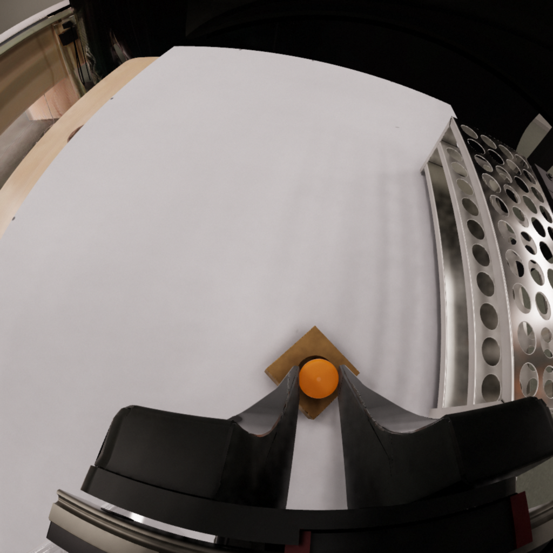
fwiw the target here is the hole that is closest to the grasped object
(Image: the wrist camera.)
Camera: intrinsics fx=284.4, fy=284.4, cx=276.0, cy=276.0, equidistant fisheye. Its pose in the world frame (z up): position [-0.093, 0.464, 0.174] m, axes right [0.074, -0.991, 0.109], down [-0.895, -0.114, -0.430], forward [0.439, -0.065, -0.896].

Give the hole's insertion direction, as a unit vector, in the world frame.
[0.00, 0.00, -1.00]
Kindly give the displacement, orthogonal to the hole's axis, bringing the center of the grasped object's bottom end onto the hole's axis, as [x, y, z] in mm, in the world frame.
[1.8, 0.3, 0.0]
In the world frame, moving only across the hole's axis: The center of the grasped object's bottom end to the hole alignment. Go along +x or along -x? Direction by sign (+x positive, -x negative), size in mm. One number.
1.8
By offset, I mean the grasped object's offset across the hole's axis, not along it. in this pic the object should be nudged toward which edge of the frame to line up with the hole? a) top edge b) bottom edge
a
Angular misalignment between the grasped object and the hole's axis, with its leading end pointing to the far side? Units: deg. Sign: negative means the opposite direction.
16
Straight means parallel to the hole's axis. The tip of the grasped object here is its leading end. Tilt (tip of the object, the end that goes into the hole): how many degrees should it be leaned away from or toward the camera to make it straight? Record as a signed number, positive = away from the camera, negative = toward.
-16°
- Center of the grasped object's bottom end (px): (318, 377)
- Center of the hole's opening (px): (316, 375)
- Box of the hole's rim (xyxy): [296, 355, 335, 395]
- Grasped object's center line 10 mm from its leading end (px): (318, 379)
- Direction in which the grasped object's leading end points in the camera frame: [0.13, 0.27, 0.95]
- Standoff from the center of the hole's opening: 4.5 mm
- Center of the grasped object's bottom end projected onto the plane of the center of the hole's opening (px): (316, 378)
